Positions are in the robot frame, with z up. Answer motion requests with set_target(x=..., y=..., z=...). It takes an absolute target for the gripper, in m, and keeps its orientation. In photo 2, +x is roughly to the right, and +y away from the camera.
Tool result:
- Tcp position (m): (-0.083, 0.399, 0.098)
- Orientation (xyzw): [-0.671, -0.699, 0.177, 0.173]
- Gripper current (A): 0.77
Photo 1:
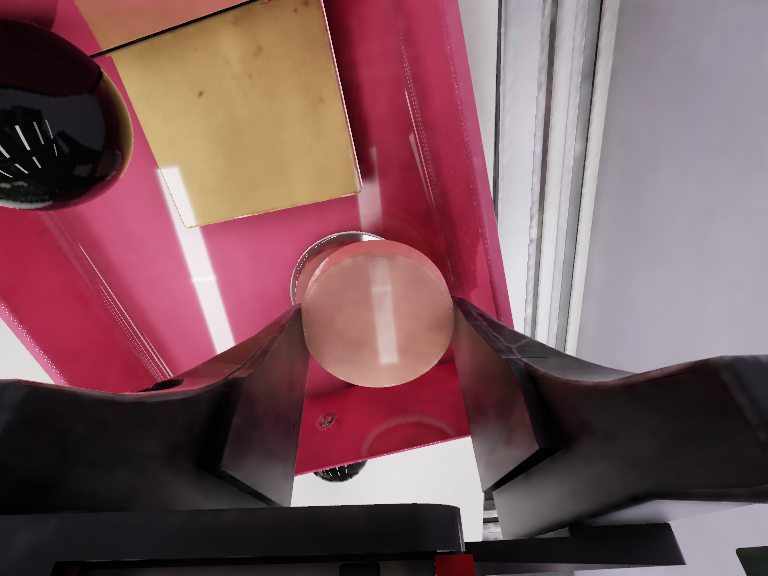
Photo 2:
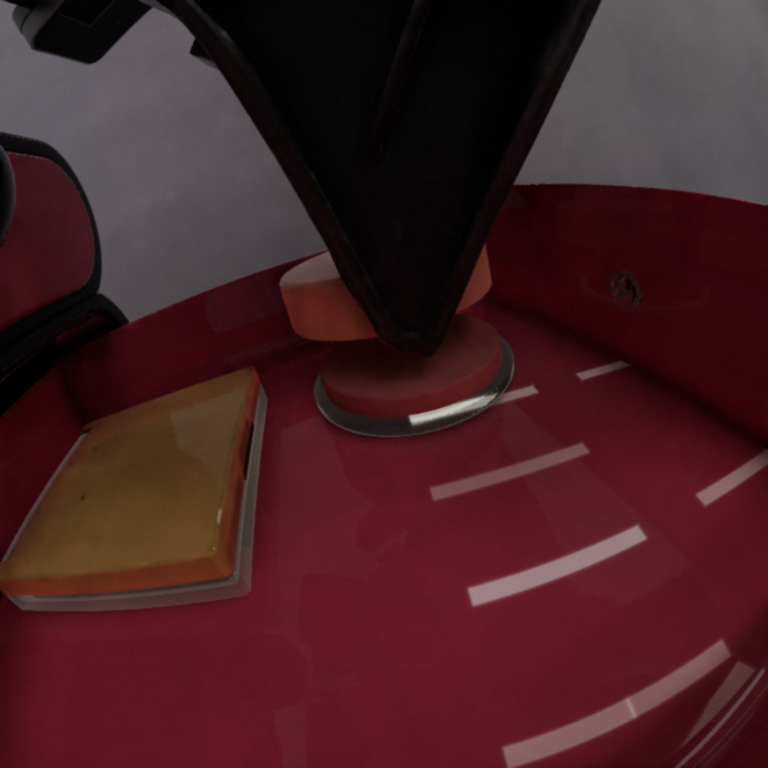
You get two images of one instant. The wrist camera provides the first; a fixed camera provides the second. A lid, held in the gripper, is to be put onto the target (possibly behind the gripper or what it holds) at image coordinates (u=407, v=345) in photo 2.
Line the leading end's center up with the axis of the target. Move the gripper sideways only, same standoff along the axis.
set_target(x=-0.081, y=0.389, z=0.098)

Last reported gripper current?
0.77 A
